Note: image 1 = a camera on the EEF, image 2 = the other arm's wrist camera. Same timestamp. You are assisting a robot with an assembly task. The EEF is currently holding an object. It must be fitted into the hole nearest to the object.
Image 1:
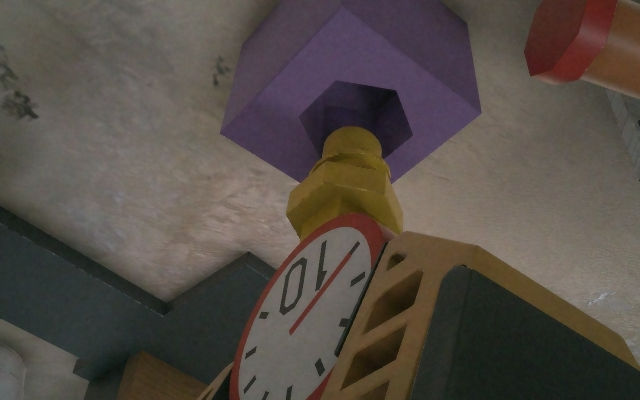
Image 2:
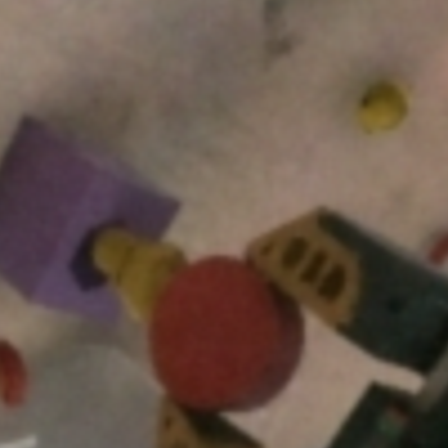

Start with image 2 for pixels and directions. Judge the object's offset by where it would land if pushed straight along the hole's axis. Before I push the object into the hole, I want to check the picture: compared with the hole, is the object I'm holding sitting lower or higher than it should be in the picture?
higher

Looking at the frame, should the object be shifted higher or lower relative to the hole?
Lower

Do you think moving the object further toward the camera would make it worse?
Yes

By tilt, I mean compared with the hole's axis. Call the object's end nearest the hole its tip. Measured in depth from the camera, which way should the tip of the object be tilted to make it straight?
Away from the camera

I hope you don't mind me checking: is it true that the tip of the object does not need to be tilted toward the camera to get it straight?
Yes
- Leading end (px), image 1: (353, 145)
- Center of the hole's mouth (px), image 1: (356, 125)
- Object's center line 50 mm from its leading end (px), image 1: (336, 297)
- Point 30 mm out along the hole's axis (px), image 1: (352, 209)
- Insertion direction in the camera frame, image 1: [0.06, -0.71, 0.70]
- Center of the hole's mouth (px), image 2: (102, 255)
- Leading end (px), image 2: (107, 245)
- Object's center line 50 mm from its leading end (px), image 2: (205, 320)
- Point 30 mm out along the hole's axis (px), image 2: (156, 299)
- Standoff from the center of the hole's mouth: 2 mm
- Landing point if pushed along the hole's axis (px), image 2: (103, 242)
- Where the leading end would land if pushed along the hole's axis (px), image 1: (353, 140)
